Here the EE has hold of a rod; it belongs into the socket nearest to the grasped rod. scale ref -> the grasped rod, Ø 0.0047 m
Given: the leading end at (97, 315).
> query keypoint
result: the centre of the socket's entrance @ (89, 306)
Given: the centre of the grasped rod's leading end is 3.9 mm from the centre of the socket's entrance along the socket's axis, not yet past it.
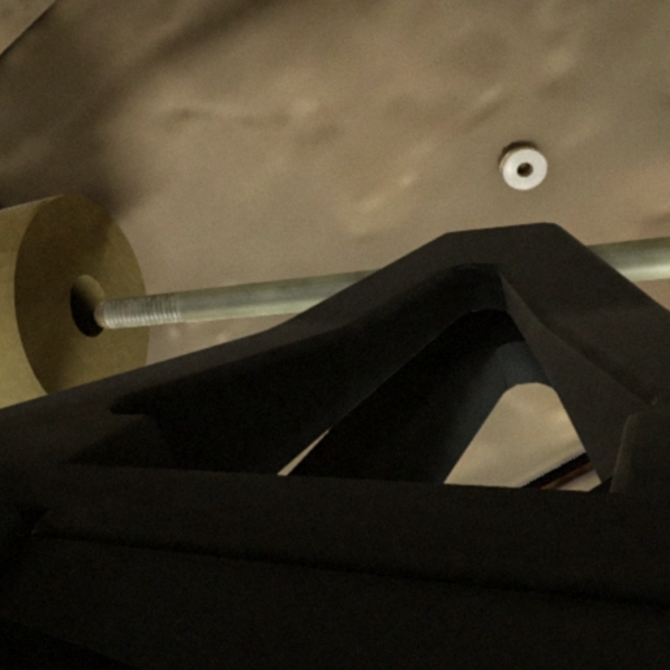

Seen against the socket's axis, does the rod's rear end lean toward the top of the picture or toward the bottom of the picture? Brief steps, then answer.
Leading end at (97, 315)
20 mm back along its center line: (209, 303)
If it were straight, that would be at (209, 297)
The difference has a component of 6.7 px toward the bottom of the picture
At about 6.85 px/mm, that's 6.7 / 6.85 = 1.0 mm
Its rear end leans asin(1.0 / 20) = 3° that way, so its leading end points toward the top of the picture
So: down
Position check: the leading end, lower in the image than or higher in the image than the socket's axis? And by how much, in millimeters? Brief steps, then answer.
Leading end at (97, 315), socket at (89, 306)
Gap along the axis ≈ 3.9 mm
Pushed straight in, it lands at (78, 318)
Its miss has a component of 10.6 px toward the bottom of the picture
Scale that way ≈ 6.19 px/mm
Offset = 10.6 / 6.19 = 1.7 mm
So: 1.7 mm lower
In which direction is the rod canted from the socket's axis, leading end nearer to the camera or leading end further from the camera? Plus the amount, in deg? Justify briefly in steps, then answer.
If it were straight, the rod would be seen about 55° from end-on
It's seen about 55° from end-on
Its rear end leans 55 - 55 = 0°
So: 0 deg
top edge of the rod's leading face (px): (96, 301)
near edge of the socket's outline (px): (70, 308)
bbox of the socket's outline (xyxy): [69, 275, 107, 337]
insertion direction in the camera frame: [-0.86, 0.18, 0.48]
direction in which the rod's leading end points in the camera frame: [-0.86, 0.13, 0.49]
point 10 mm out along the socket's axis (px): (140, 297)
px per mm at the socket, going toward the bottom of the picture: 6.1
